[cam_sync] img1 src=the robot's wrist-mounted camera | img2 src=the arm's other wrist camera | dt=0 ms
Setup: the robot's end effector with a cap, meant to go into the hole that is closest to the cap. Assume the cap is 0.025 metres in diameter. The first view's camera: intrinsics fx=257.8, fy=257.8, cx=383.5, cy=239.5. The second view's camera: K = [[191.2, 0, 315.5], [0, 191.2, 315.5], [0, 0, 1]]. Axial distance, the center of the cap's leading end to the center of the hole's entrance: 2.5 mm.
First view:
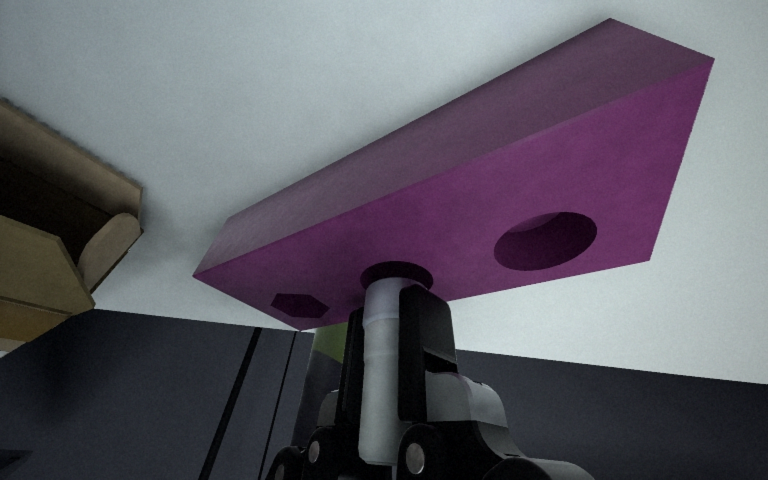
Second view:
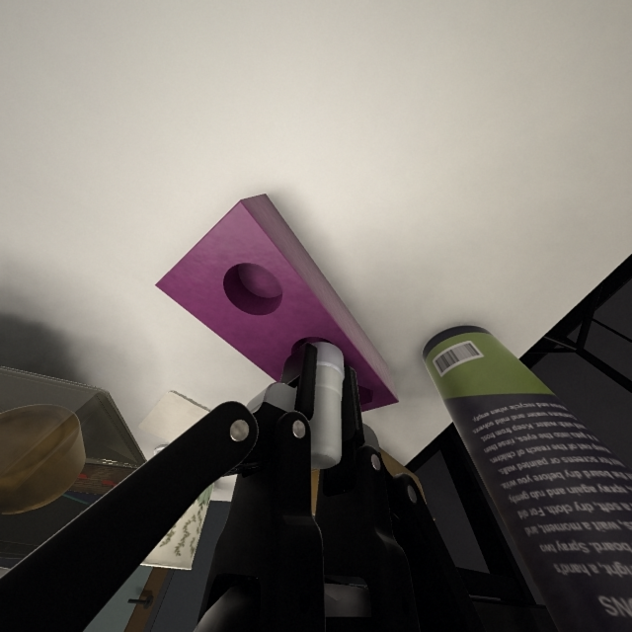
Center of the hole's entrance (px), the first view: (396, 282)
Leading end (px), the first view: (397, 293)
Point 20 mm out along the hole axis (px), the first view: (395, 333)
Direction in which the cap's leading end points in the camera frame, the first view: [0.06, -0.76, 0.65]
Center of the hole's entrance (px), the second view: (314, 354)
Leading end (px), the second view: (321, 356)
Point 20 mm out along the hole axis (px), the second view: (311, 383)
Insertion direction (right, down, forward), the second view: [0.06, -0.59, 0.81]
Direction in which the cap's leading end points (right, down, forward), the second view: [0.07, -0.60, 0.80]
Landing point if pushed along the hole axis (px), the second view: (321, 353)
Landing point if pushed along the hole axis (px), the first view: (397, 288)
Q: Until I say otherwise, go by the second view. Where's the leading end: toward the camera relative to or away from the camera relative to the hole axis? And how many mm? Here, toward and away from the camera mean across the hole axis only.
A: Toward, 1.2 mm
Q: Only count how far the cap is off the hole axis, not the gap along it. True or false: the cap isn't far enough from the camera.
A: True
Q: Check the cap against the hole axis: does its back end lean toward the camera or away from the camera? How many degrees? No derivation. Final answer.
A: Away, 1°
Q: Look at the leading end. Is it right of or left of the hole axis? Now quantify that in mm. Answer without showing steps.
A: Right, 4.4 mm
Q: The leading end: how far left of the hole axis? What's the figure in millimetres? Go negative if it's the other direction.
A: -4.4
